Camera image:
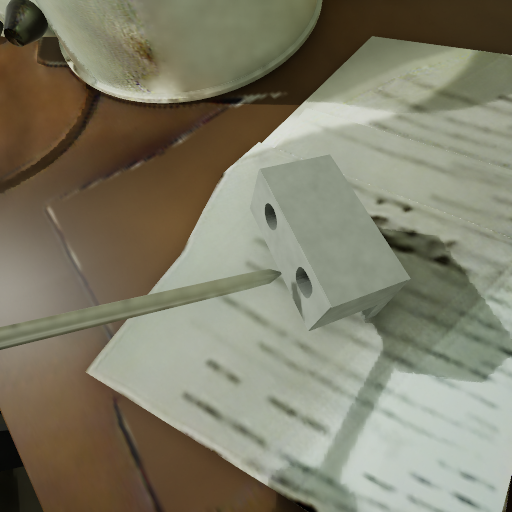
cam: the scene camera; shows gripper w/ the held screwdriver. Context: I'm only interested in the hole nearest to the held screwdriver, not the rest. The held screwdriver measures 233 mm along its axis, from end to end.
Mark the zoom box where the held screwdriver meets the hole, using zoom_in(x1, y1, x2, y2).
zoom_in(200, 230, 320, 350)
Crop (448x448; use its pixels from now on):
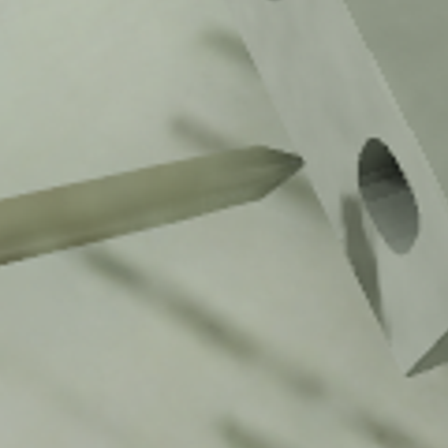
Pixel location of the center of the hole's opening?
x=387, y=197
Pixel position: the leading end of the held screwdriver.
x=301, y=162
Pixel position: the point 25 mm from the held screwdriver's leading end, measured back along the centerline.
x=70, y=216
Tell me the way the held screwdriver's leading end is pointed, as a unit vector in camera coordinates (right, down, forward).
[0.86, -0.17, 0.47]
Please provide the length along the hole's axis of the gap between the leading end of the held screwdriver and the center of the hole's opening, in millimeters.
4.4 mm
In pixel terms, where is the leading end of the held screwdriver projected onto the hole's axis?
x=346, y=210
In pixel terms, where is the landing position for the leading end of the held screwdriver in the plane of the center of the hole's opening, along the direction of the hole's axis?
x=341, y=150
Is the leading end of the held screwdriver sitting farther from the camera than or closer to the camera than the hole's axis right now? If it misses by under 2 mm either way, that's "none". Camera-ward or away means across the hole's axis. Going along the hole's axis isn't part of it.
farther
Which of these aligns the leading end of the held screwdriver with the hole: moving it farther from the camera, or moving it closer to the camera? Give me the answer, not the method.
closer
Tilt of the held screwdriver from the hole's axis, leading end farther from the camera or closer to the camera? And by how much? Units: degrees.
farther, 10.5°
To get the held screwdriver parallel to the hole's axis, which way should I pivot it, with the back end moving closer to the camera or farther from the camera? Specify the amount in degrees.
farther, 10.5°
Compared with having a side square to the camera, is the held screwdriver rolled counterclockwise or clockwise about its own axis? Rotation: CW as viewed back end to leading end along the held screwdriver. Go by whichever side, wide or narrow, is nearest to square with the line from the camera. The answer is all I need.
counterclockwise
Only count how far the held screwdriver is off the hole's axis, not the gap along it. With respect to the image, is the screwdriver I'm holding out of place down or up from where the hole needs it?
up
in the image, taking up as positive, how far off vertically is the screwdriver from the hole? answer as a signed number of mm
+5.7 mm
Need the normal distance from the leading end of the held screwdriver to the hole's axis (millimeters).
9.0 mm
